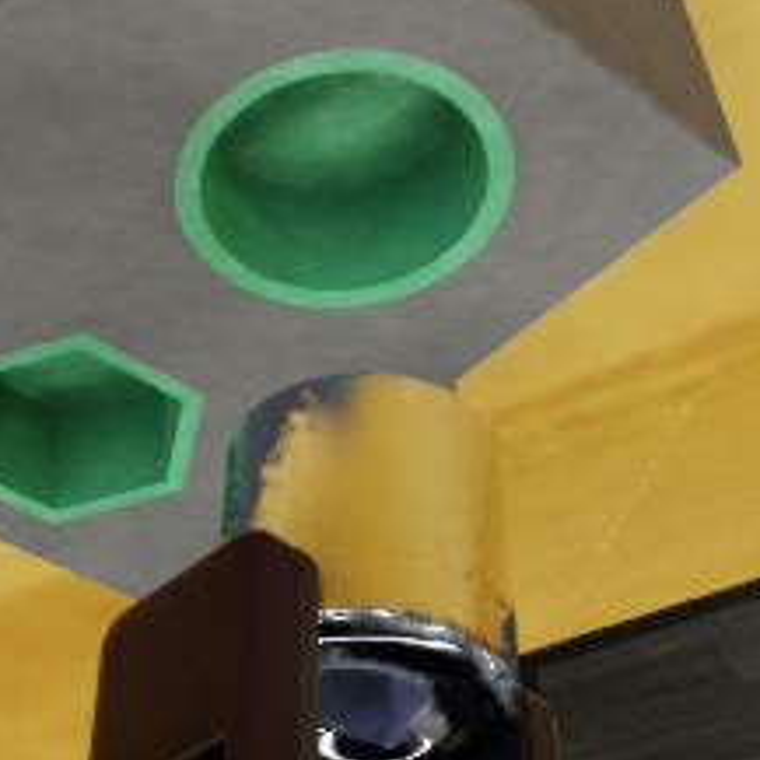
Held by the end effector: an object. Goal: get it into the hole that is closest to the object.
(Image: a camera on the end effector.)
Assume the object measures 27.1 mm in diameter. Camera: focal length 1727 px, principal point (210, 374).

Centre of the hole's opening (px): (343, 187)
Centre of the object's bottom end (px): (366, 464)
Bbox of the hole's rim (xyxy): [200, 72, 489, 290]
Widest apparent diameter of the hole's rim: 290 px
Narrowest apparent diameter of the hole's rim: 217 px
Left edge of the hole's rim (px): (200, 205)
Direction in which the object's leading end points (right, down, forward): [0.08, -0.73, 0.68]
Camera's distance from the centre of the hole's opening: 18.6 cm
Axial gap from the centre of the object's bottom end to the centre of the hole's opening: 32.4 mm
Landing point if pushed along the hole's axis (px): (340, 237)
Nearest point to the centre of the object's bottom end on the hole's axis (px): (371, 415)

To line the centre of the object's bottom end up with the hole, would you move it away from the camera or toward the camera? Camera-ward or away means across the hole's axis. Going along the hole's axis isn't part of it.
Toward

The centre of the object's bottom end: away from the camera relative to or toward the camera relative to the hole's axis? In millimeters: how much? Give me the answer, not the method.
7.2 mm away

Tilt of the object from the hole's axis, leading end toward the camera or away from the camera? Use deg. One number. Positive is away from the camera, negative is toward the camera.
+1

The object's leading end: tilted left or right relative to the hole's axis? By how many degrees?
6 degrees right
